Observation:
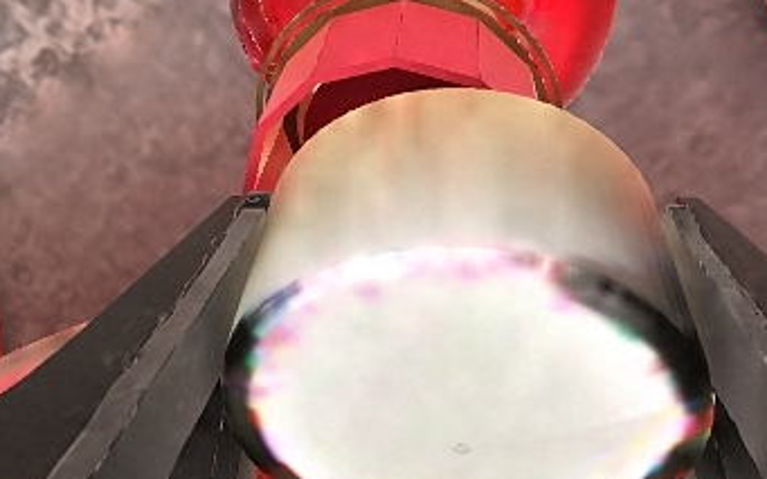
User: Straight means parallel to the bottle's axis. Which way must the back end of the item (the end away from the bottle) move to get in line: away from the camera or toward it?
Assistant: Toward it
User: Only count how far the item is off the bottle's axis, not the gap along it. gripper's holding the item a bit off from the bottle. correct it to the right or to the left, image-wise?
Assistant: to the left
